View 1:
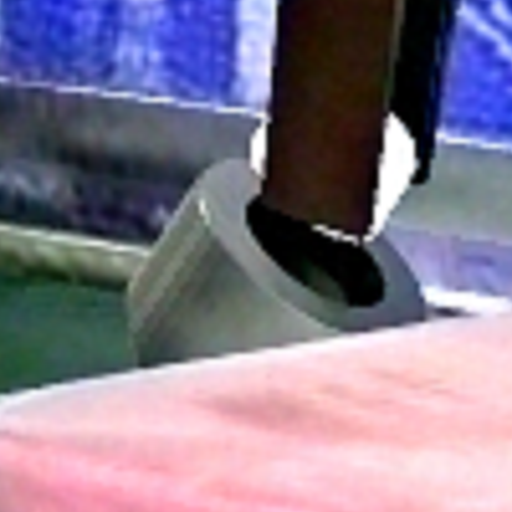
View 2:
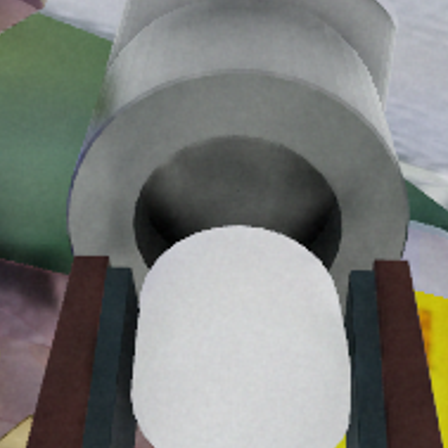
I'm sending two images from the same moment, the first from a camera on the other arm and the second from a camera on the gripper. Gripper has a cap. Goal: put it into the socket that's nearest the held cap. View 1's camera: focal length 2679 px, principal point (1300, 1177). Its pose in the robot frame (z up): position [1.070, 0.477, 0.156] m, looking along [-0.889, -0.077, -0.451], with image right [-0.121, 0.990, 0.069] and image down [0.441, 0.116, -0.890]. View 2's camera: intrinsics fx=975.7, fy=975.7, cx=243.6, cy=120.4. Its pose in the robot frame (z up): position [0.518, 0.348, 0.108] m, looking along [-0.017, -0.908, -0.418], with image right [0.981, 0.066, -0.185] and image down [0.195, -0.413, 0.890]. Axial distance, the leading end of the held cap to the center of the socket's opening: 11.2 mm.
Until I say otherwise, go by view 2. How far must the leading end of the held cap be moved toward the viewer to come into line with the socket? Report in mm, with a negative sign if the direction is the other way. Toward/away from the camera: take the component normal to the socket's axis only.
6.8

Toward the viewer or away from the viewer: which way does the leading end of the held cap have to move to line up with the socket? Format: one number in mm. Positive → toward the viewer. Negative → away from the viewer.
6.8

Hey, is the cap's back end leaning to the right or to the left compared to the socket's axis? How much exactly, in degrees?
1° left

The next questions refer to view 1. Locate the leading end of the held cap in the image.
(314, 187)

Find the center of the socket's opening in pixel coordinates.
(316, 250)

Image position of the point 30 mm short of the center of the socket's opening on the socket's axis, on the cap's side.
(391, 142)

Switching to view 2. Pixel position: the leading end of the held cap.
(239, 313)

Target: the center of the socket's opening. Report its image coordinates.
(237, 228)

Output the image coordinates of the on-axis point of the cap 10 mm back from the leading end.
(237, 358)

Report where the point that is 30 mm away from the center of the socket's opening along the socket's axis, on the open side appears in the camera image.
(237, 362)

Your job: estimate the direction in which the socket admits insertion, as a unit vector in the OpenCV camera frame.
[0.00, -0.43, 0.90]

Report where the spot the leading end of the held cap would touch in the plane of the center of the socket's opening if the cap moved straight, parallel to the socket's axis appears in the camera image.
(239, 267)

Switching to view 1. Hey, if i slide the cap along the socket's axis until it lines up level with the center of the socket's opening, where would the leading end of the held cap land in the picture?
(287, 227)
